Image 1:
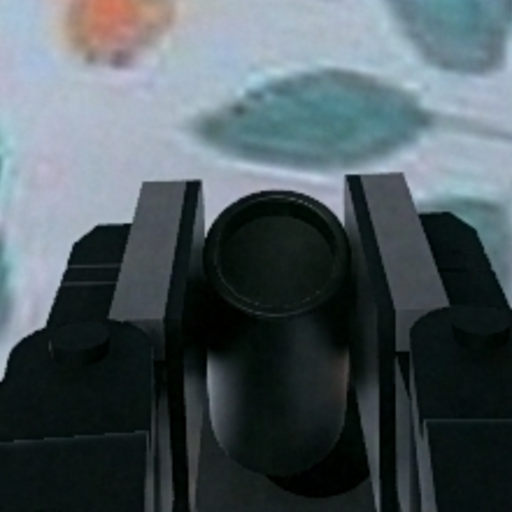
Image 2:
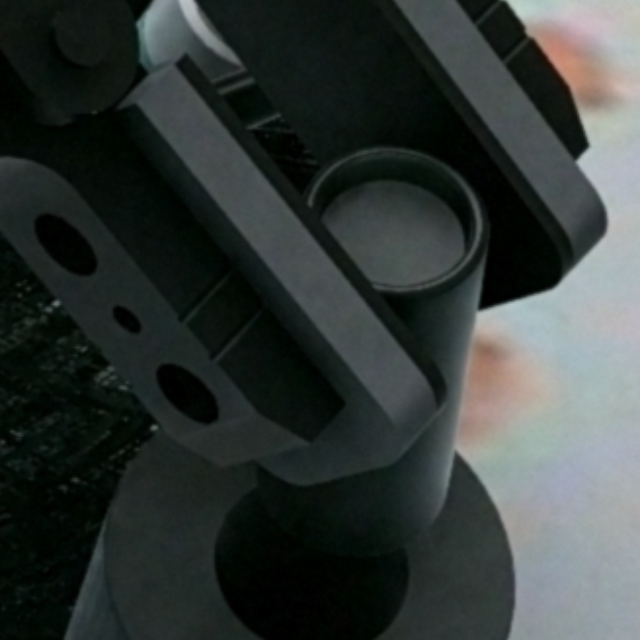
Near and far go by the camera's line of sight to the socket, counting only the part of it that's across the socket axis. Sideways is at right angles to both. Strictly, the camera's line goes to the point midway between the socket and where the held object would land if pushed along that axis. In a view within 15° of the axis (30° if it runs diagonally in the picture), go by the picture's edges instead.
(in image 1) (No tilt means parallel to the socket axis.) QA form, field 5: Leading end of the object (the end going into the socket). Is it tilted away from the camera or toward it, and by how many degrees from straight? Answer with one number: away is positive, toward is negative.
8°
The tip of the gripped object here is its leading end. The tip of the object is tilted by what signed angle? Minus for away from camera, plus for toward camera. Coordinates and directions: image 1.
-8°
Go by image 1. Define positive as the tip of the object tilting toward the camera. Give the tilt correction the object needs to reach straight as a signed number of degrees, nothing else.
8
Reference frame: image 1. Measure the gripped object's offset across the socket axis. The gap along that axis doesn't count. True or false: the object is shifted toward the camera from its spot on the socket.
True
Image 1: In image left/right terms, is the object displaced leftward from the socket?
Yes
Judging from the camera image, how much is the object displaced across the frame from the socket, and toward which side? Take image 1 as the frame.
5.2 mm toward the left
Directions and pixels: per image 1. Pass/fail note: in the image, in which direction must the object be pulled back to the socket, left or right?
Right
